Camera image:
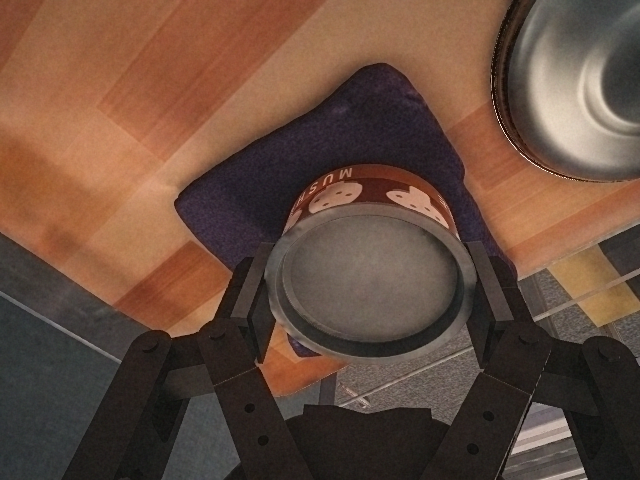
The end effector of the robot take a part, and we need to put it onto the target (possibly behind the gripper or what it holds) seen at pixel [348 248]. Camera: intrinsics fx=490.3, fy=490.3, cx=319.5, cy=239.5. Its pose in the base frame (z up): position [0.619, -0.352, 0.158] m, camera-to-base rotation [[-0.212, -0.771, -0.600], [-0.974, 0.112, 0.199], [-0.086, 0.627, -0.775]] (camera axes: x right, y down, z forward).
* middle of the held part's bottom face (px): (369, 238)
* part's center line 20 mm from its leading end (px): (368, 272)
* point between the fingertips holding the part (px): (368, 259)
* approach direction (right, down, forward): [0.09, -0.63, 0.77]
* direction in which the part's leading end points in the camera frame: [0.10, -0.57, 0.81]
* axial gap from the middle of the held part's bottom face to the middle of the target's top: 5 mm
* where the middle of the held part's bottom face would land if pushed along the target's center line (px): (369, 229)
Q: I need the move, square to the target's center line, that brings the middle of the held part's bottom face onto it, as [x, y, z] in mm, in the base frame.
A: [-7.8, 9.3, 0.0]
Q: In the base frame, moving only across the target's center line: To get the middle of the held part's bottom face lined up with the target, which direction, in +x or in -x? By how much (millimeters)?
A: 8 mm -x
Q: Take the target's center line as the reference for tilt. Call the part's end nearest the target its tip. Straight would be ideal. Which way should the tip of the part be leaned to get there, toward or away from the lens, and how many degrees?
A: Toward the lens, 4°
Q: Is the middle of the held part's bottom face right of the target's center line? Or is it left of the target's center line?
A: right
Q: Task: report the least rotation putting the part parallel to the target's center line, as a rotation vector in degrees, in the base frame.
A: [0, -4, 0]
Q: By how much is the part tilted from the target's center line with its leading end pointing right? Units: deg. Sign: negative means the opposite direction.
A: 1
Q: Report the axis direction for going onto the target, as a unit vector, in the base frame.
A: [0.00, 0.00, -1.00]
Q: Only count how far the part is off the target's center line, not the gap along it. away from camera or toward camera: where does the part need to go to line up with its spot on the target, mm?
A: away from camera, 9 mm
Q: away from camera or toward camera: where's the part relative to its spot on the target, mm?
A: toward camera, 9 mm
